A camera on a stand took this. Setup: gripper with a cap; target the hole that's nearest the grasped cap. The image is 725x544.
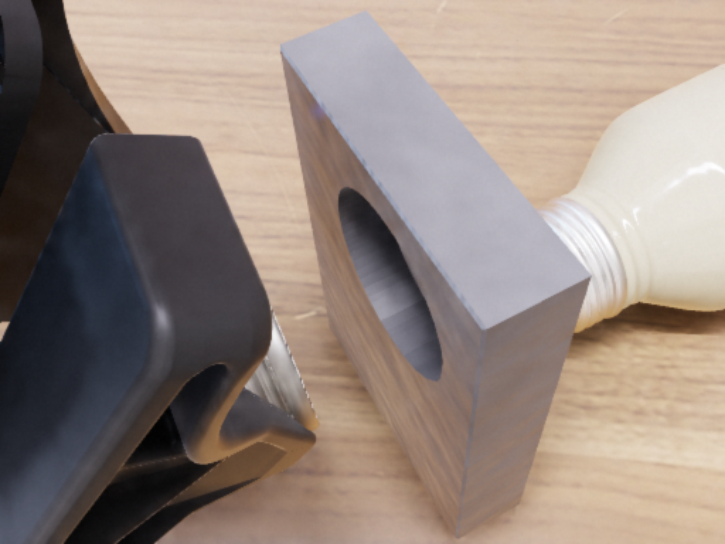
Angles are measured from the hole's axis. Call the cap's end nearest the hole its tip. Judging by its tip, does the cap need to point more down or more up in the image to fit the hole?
up
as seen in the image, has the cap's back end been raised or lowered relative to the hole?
it's been raised.
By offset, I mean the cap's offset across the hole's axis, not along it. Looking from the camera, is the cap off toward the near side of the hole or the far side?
Far side
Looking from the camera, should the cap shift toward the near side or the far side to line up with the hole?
Near side
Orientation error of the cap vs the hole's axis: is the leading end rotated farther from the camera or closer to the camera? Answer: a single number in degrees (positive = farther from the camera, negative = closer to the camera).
-6
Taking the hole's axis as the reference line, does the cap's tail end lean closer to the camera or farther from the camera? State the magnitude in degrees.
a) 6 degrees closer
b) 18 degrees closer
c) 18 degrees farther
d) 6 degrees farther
d
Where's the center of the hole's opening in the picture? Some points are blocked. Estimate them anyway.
(387,285)
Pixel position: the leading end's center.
(284,339)
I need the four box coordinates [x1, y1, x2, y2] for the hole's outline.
[338, 187, 442, 381]
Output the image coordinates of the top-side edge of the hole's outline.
(341,189)
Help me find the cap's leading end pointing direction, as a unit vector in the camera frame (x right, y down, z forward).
[0.92, -0.38, 0.11]
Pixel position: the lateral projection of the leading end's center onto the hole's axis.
(286,334)
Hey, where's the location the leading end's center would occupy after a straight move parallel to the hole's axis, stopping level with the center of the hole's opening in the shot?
(381,292)
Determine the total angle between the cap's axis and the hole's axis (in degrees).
7 degrees
